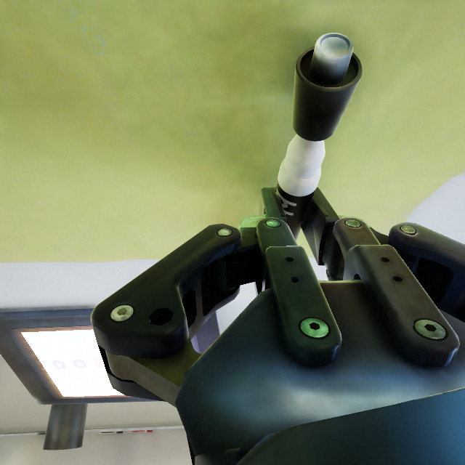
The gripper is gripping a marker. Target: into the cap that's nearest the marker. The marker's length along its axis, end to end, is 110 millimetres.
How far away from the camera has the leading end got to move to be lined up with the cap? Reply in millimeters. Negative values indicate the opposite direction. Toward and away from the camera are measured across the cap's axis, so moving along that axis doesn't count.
+0.2
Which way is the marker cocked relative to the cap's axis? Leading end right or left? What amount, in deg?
1.4 degrees right
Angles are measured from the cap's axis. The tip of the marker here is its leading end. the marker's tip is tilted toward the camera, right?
no
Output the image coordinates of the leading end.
x=311, y=131
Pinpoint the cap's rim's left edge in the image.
x=293, y=119
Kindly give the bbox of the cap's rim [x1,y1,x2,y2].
[292, 108, 335, 140]
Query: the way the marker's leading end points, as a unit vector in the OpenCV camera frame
[0.01, -0.47, -0.88]
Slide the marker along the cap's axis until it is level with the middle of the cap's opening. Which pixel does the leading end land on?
x=313, y=124
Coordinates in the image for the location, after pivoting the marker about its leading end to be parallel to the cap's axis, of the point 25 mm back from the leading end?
x=301, y=172
